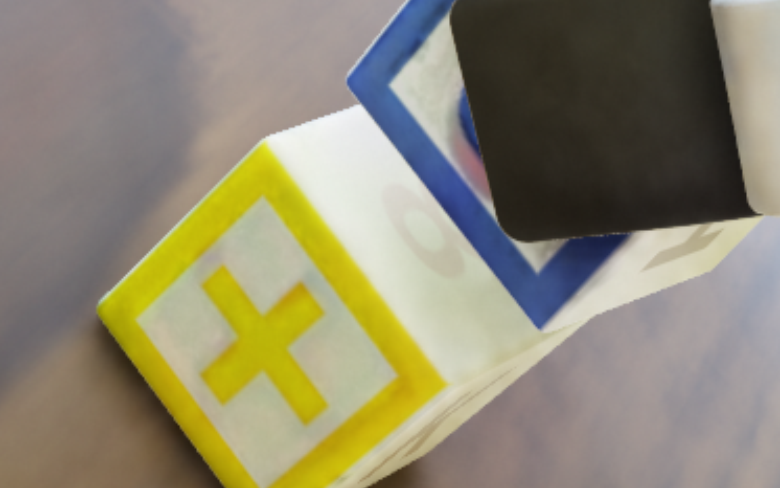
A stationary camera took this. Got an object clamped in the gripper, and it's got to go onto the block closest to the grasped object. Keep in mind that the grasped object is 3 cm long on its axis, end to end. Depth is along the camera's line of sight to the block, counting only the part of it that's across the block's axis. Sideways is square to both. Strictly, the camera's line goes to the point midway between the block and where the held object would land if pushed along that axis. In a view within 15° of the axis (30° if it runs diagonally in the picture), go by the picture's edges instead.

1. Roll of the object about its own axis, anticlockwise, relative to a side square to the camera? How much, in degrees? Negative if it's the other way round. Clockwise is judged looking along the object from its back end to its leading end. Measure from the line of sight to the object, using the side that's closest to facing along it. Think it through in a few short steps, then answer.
Across its leading end, its midline runs from (433, 59) to (630, 306)
Square to the camera, that would run from (407, 71) to (652, 290)
So it's rolled about 18° clockwise
Answer: -18

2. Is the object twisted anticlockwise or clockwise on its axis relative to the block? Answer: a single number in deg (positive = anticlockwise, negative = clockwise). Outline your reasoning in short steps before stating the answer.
Across its leading end, its midline runs from (433, 59) to (630, 306)
Matched to the block, that would run from (423, 62) to (639, 302)
So it's rolled about 6° clockwise
Answer: -6

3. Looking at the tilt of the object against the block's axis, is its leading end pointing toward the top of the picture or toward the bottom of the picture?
down

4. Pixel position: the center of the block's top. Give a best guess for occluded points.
(443, 223)

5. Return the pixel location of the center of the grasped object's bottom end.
(530, 181)

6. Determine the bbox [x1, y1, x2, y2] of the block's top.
[263, 69, 609, 393]

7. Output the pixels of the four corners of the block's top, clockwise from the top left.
(263, 134), (430, 69), (609, 303), (457, 393)

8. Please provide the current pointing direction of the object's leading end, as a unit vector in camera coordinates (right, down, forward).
[-0.56, 0.61, 0.56]

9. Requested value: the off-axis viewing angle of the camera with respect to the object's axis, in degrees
59

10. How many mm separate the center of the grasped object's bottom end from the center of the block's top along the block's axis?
10.4 mm

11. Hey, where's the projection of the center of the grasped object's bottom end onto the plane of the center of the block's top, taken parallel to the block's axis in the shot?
(460, 243)

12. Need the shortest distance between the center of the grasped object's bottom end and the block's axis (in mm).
2.5
